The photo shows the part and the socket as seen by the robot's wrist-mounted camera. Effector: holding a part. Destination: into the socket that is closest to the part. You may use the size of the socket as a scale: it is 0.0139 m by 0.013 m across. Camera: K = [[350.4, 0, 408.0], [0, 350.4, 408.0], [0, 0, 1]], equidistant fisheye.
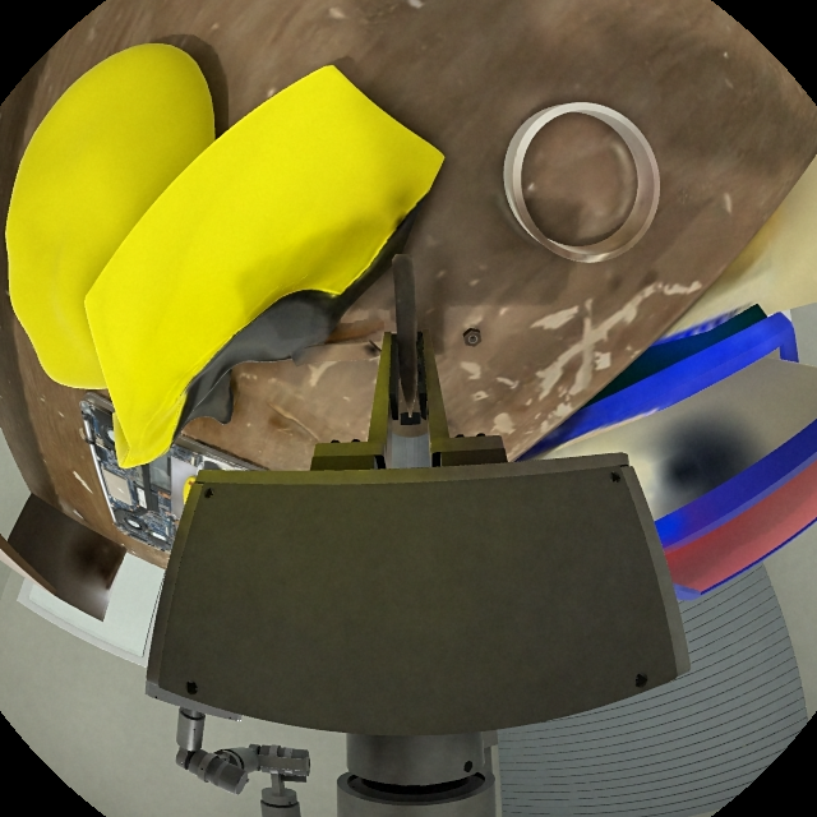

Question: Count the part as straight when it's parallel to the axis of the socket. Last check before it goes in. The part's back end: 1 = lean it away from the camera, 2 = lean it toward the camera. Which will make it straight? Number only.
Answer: 1

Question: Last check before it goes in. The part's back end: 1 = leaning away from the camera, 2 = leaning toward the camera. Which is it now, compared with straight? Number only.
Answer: 2
